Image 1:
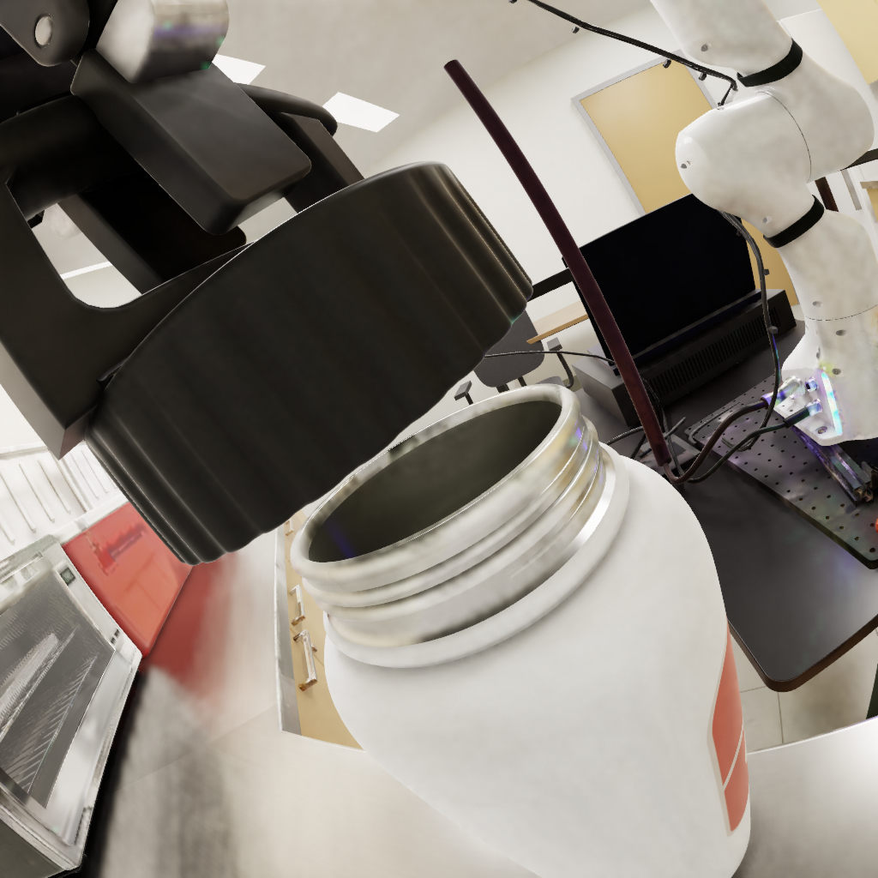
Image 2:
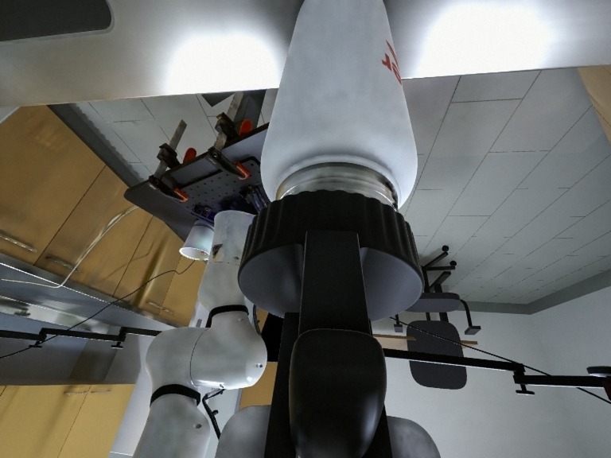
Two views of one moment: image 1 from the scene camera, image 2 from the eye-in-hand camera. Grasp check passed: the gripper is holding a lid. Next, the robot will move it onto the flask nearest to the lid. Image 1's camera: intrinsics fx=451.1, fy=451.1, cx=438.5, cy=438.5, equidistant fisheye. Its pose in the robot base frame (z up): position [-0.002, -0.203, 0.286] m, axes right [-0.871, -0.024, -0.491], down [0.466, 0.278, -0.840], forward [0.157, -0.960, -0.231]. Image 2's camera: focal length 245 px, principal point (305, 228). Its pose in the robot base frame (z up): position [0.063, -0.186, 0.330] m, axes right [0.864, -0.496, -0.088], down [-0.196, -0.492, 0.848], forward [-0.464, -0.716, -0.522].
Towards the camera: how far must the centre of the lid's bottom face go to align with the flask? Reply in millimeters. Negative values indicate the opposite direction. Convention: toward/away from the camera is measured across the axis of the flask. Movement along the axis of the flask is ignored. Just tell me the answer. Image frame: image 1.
-11.9
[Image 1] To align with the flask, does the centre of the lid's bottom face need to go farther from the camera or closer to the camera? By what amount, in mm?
farther, 11.9 mm
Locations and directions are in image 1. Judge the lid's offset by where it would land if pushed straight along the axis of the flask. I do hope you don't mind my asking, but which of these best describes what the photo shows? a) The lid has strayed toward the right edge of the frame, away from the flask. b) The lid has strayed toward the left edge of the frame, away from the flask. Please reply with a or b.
b
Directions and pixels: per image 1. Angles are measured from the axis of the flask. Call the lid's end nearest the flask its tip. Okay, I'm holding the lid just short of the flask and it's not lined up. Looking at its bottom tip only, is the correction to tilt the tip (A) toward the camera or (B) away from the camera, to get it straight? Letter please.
A
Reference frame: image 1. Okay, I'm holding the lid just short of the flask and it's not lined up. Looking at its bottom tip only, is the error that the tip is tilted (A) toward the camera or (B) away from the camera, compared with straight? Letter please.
B
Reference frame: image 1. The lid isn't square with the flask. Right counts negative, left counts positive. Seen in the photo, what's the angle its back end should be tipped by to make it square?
-5.9°
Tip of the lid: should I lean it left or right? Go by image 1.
Left.
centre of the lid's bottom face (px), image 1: (345, 410)
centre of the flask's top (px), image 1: (423, 463)
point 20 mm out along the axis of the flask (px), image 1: (369, 373)
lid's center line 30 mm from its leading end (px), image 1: (233, 259)
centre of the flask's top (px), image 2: (334, 230)
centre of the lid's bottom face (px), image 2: (327, 247)
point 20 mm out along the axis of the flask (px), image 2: (332, 266)
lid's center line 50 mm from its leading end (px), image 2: (323, 381)
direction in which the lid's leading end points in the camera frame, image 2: [0.09, -0.76, 0.64]
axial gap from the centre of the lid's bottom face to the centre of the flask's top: 17.3 mm
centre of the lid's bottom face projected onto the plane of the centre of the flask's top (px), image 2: (329, 215)
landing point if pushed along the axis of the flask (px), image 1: (400, 498)
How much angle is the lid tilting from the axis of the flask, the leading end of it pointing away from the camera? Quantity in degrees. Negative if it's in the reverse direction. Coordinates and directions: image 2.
+8.3
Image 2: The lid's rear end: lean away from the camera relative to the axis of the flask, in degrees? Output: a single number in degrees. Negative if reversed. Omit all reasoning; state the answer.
-8.3
